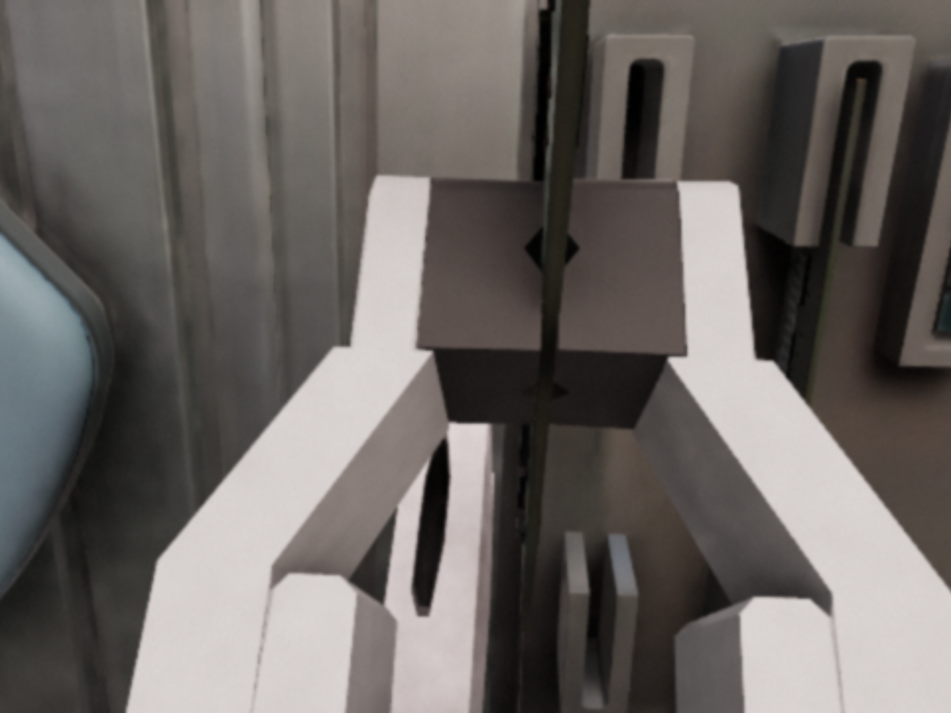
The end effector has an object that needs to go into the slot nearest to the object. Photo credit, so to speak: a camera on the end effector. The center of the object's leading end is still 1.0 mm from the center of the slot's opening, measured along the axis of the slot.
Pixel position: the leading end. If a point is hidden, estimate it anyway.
[526, 538]
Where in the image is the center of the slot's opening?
[433, 516]
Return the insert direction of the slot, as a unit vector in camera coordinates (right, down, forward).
[0.03, 0.62, 0.79]
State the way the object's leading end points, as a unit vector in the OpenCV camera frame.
[0.03, 0.59, 0.81]
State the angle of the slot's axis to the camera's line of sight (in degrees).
28
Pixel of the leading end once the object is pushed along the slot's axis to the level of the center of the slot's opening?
[526, 541]
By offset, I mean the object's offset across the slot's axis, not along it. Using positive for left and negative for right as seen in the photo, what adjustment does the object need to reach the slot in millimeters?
+15.4 mm
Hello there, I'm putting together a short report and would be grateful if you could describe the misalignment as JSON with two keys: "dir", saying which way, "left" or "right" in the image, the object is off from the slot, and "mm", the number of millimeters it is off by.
{"dir": "right", "mm": 15.4}
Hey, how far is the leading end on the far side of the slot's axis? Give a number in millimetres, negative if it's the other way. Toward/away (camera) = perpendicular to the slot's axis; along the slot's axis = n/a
-5.3
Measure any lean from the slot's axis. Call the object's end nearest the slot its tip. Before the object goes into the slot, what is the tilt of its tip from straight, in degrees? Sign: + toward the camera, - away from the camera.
-2°
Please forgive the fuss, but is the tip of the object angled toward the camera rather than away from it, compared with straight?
No
